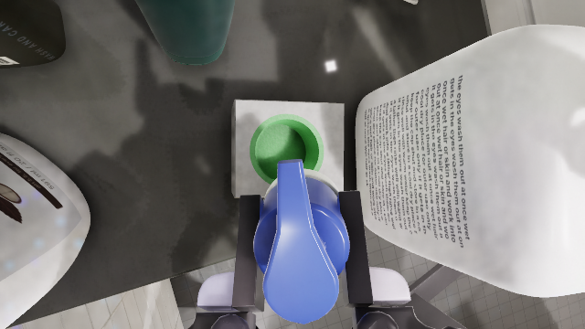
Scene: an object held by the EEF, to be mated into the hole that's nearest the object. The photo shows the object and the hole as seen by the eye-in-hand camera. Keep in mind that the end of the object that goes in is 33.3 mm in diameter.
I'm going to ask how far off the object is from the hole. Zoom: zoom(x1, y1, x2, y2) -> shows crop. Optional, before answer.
zoom(220, 39, 510, 329)
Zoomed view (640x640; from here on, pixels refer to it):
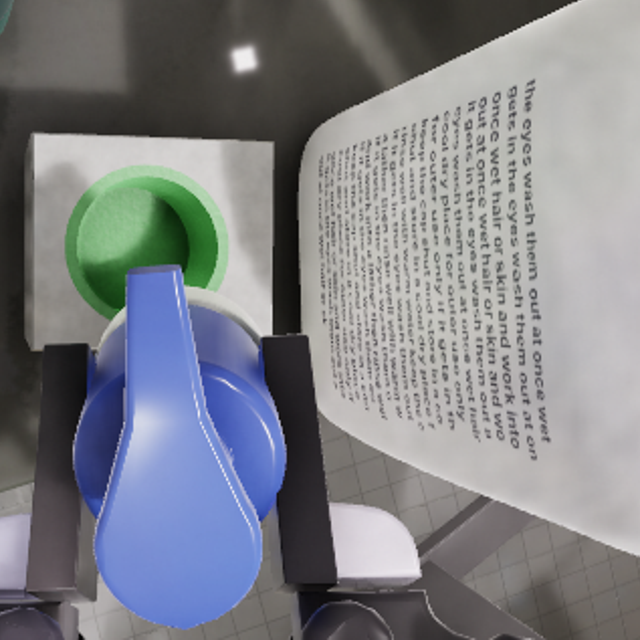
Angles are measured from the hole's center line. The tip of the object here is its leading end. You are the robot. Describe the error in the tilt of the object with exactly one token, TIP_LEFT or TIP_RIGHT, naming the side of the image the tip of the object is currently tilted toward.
TIP_RIGHT
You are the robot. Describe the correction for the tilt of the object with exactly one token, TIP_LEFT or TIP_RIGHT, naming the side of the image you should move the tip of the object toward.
TIP_LEFT
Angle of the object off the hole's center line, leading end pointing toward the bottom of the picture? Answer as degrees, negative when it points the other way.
-13
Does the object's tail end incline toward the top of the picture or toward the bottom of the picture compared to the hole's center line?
down
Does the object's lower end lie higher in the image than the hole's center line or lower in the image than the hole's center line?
lower
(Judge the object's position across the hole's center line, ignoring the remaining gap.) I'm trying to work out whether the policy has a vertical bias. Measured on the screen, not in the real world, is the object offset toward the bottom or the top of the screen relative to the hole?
Bottom
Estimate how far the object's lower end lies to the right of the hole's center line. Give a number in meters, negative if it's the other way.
-0.001
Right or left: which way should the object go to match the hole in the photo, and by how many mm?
Right, 1 mm
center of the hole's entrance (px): (148, 247)
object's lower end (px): (183, 366)
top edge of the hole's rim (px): (148, 175)
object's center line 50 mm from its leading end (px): (182, 502)
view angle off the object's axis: 20°
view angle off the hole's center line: 11°
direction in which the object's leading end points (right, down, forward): [0.03, -0.24, 0.97]
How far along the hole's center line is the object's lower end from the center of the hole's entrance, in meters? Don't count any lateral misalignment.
Hard to tell when looking along the axis: about 0.026 to 0.046 m. A side view would settle it.
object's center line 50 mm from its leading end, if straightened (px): (275, 417)
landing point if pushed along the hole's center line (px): (144, 345)
